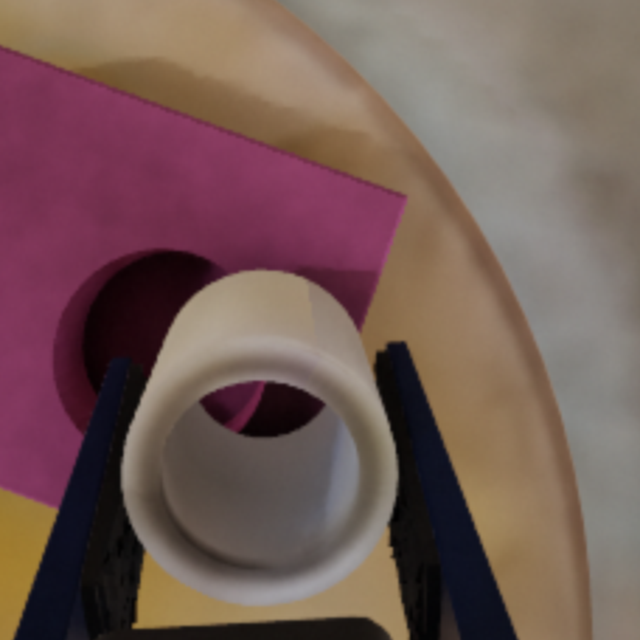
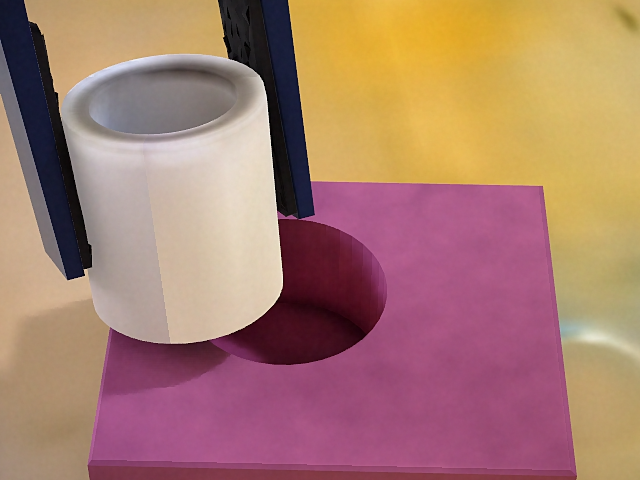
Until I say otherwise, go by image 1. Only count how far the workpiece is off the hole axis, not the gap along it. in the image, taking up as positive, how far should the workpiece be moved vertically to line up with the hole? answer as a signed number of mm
+1.8 mm
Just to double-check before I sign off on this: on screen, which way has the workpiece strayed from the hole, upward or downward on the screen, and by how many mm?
Downward, 1.8 mm
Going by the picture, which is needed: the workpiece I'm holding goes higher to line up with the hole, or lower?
higher
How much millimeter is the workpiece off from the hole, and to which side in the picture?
22.0 mm to the right
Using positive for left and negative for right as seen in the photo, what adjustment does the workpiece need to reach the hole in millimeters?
+22.0 mm
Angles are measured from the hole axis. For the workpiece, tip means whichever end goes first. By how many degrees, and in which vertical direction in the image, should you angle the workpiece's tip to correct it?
13.2° down
